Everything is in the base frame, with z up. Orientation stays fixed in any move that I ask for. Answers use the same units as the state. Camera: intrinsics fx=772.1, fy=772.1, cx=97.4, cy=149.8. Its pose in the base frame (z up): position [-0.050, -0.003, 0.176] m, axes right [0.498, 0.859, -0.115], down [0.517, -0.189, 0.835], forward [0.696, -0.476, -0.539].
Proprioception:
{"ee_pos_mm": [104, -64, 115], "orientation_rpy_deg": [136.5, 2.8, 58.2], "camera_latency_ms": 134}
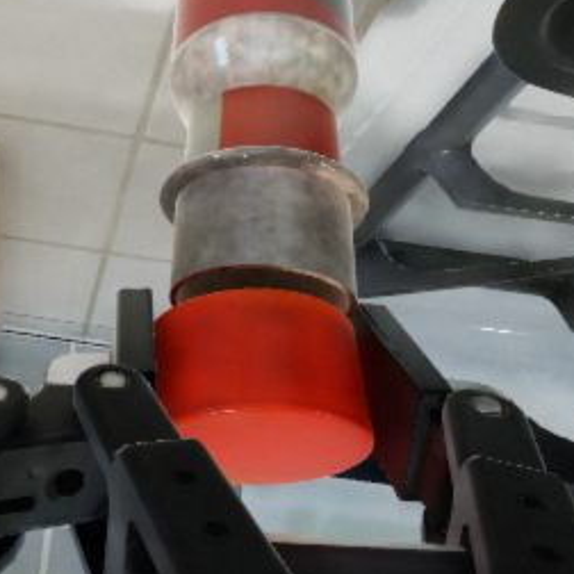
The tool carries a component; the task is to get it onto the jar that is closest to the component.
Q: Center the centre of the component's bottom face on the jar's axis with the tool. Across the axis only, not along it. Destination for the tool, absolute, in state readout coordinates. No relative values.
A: [98, -59, 115]
